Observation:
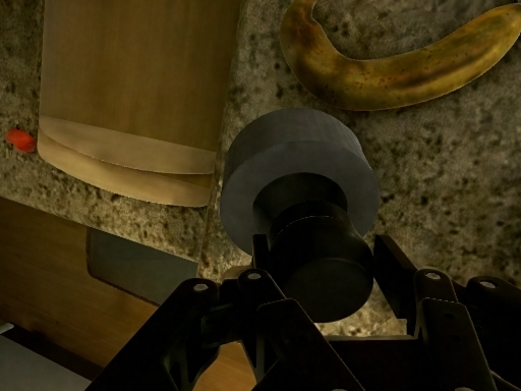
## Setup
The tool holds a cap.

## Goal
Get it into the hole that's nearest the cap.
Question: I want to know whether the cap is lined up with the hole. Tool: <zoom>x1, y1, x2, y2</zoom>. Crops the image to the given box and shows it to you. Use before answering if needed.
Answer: <zoom>210, 140, 420, 350</zoom>
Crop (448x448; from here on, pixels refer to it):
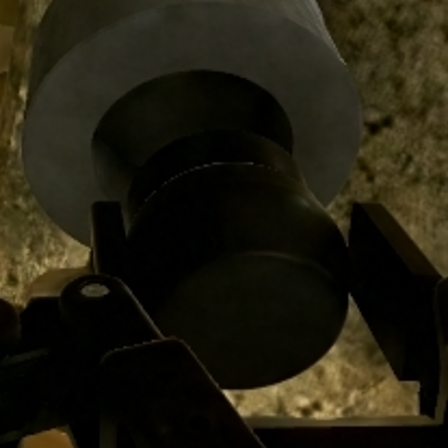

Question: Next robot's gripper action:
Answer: Swing the cap's rear end 6 deg further from the camera, pivoting on its leading end. Shift the cap 0.4 cm to the left and 0.4 cm nearer to the camera. Then guide it straight in.

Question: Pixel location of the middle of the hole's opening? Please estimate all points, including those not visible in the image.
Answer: [191, 155]

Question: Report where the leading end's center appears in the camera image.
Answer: [215, 205]

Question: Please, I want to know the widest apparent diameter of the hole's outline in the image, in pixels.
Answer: 205 px

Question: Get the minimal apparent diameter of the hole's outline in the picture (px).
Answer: 155 px

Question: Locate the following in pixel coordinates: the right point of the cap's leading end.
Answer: [306, 188]

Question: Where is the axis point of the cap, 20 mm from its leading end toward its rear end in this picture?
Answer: [228, 256]

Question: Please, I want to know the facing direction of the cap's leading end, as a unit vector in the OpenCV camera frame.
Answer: [-0.02, -0.50, 0.86]

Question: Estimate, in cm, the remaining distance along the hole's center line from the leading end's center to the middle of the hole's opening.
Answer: 1.7 cm

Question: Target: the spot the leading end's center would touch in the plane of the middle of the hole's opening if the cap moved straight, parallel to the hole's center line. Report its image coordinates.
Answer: [207, 164]
